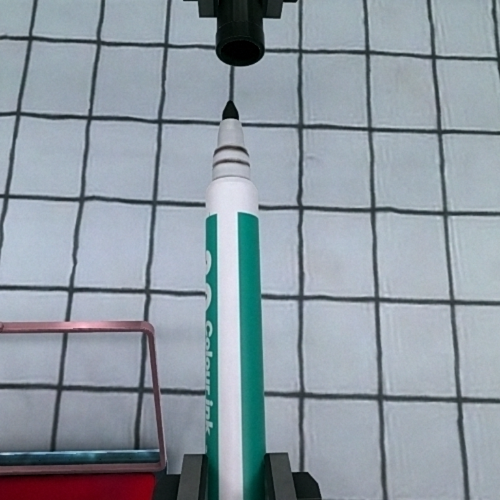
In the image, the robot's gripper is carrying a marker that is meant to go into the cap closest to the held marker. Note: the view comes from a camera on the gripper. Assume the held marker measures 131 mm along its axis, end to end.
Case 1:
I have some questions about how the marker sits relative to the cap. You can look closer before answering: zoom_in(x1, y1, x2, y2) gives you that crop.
zoom_in(160, 0, 360, 200)
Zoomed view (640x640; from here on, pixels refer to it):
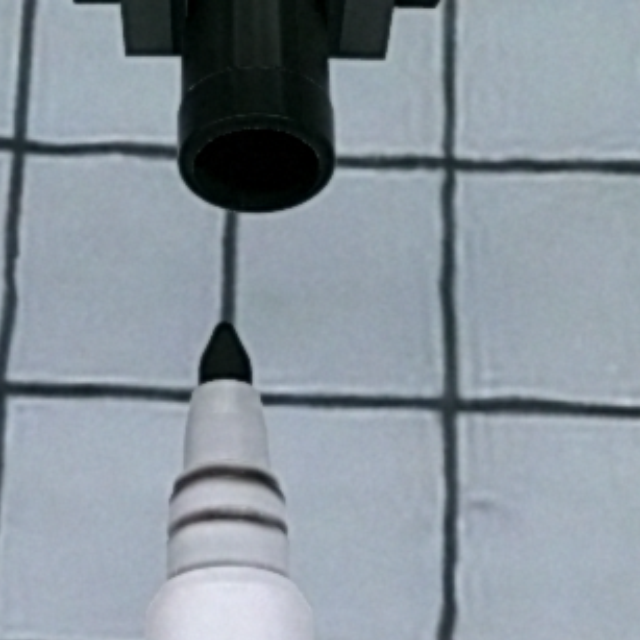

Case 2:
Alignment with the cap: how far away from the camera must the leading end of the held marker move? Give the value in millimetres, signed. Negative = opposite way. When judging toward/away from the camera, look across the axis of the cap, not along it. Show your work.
Leading end at (224,324), cap at (256,169)
Gap along the axis ≈ 15.7 mm
Pushed straight in, it lands at (223,191)
Its miss has a component of 21.7 px away from the camera
Scale that way ≈ 5.99 px/mm
Offset = 21.7 / 5.99 = 3.6 mm
Final answer: -3.6

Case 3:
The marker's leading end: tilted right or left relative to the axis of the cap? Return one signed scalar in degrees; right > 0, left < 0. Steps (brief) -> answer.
Leading end at (224,324)
30 mm back along its center line: (228,600)
If it were straight, that would be at (227,598)
The difference has a component of 1.4 px right
At about 10.4 px/mm, that's 1.4 / 10.4 = 0.1 mm
Its rear end leans asin(0.1 / 30) = 0° that way
Final answer: 0

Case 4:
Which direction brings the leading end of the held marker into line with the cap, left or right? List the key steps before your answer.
Leading end at (224,324), cap at (256,169)
Gap along the axis ≈ 15.7 mm
Pushed straight in, it lands at (223,191)
Its miss has a component of 34.0 px left
Scale that way ≈ 9.77 px/mm
Offset = 34.0 / 9.77 = 3.5 mm
Final answer: right

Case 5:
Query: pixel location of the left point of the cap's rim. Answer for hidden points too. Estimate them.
(193,169)

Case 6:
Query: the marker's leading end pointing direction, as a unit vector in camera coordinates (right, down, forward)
[-0.02, -0.96, 0.28]

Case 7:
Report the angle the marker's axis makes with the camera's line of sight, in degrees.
59°

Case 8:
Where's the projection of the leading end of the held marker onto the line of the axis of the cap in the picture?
(259,304)
